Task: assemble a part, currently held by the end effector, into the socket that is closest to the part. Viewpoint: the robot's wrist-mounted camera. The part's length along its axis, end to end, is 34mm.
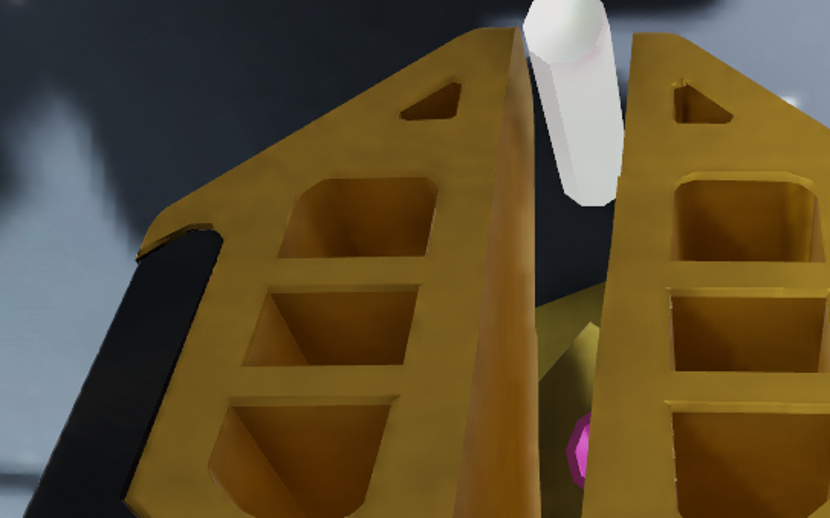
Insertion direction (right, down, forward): [0.09, 0.47, 0.88]
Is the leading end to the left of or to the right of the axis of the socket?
Right
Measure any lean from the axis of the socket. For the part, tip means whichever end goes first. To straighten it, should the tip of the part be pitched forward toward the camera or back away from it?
The tip should be pitched forward toward the camera.
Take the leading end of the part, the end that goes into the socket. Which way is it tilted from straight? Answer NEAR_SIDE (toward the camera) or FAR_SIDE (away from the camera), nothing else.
FAR_SIDE
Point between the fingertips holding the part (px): (583, 72)
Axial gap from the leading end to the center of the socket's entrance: 0.0305 m
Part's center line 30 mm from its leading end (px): (569, 44)
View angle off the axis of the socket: 18°
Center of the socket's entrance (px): (616, 451)
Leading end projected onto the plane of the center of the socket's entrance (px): (616, 296)
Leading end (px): (594, 174)
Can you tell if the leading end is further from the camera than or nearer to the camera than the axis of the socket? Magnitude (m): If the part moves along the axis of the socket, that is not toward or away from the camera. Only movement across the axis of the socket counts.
Further, 0.0178 m
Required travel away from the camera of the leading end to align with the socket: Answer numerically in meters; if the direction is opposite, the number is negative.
-0.0178
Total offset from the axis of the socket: 0.0182 m
